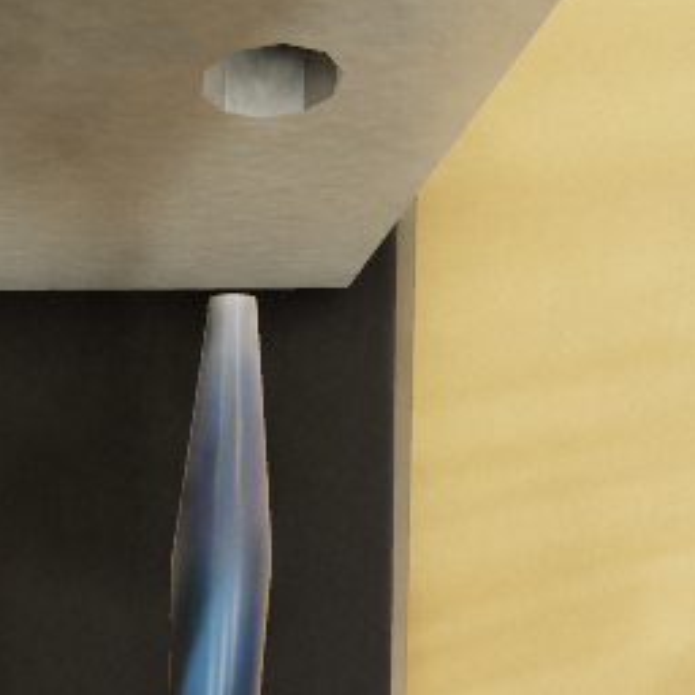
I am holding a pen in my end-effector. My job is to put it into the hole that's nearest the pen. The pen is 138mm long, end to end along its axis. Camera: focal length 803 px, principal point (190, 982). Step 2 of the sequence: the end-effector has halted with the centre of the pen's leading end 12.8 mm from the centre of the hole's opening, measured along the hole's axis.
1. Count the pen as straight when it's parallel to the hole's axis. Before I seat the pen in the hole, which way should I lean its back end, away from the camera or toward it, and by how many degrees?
Toward the camera, by 5.0 degrees.

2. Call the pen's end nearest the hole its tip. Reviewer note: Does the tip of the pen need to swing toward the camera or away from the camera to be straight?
The tip needs to swing 5.0° away from the camera.

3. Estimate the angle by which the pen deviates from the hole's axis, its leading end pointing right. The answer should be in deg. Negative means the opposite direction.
1.9

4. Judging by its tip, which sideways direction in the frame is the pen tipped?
Right

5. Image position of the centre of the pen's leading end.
(232, 297)

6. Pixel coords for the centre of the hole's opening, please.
(271, 83)

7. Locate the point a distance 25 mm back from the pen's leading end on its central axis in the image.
(222, 617)

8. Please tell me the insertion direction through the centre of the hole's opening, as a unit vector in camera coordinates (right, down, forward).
[-0.02, -0.88, -0.47]

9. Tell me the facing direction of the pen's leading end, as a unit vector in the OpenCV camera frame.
[0.01, -0.84, -0.55]

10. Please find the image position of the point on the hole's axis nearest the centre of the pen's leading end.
(266, 296)

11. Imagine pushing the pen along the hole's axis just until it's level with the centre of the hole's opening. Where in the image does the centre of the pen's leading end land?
(233, 85)

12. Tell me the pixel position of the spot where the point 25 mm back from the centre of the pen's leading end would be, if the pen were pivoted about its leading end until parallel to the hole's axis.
(230, 620)
